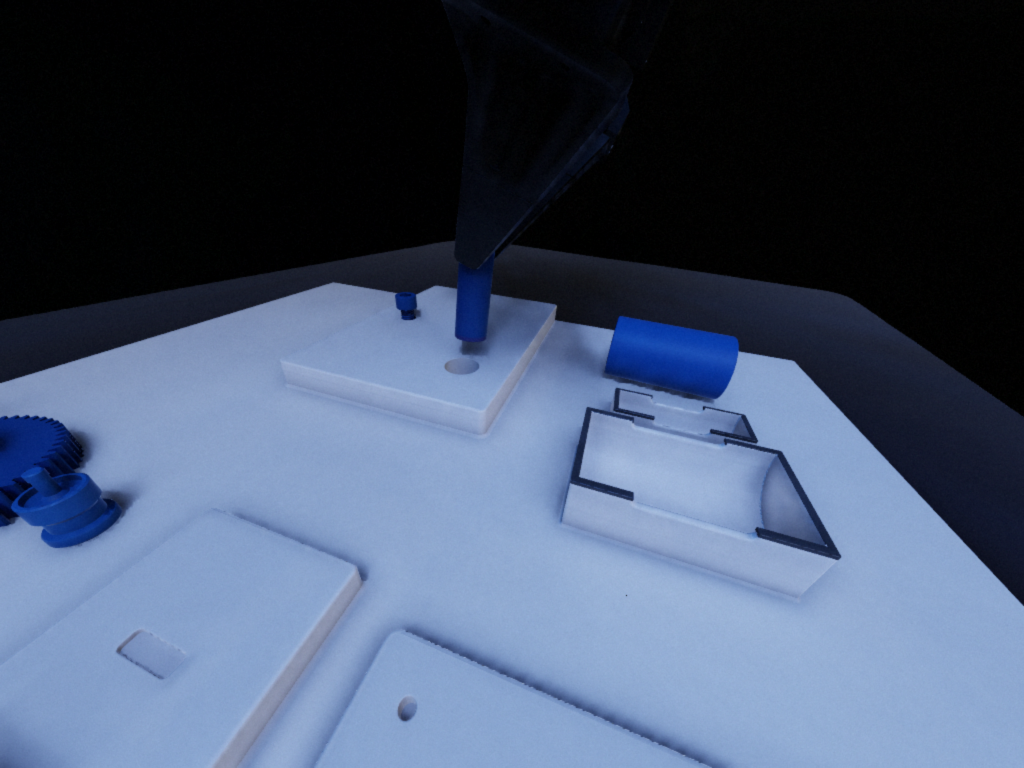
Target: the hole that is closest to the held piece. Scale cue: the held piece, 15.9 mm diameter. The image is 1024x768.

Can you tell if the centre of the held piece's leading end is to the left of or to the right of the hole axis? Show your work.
Leading end at (470, 337), hole at (462, 365)
Gap along the axis ≈ 10.7 mm
Pushed straight in, it lands at (470, 356)
Its miss has a component of 8.9 px right
Scale that way ≈ 2.0 px/mm
Offset = 8.9 / 2.0 = 4.4 mm
So: Right
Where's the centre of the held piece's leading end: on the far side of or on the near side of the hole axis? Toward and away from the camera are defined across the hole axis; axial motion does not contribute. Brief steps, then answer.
Leading end at (470, 337), hole at (462, 365)
Gap along the axis ≈ 10.7 mm
Pushed straight in, it lands at (470, 356)
Its miss has a component of 9.2 px to the far side
Scale that way ≈ 0.93 px/mm
Offset = 9.2 / 0.93 = 9.9 mm
So: Far side
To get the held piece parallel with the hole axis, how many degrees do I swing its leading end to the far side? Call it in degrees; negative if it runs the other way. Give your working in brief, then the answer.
If it were straight, the held piece would be seen about 66° from end-on
It's seen about 73° from end-on
Its rear end leans 73 - 66 = 7° to the far side, so its leading end points to the near side
So: 7
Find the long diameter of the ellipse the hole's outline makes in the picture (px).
35
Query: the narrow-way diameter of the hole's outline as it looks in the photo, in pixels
17
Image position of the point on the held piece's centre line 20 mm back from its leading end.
(473, 297)
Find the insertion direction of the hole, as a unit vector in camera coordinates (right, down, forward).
[-0.06, 0.85, 0.53]
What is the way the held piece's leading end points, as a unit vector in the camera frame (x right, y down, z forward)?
[-0.13, 0.90, 0.41]
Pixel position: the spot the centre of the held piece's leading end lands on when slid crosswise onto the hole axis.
(461, 346)
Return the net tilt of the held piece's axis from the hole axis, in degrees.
8
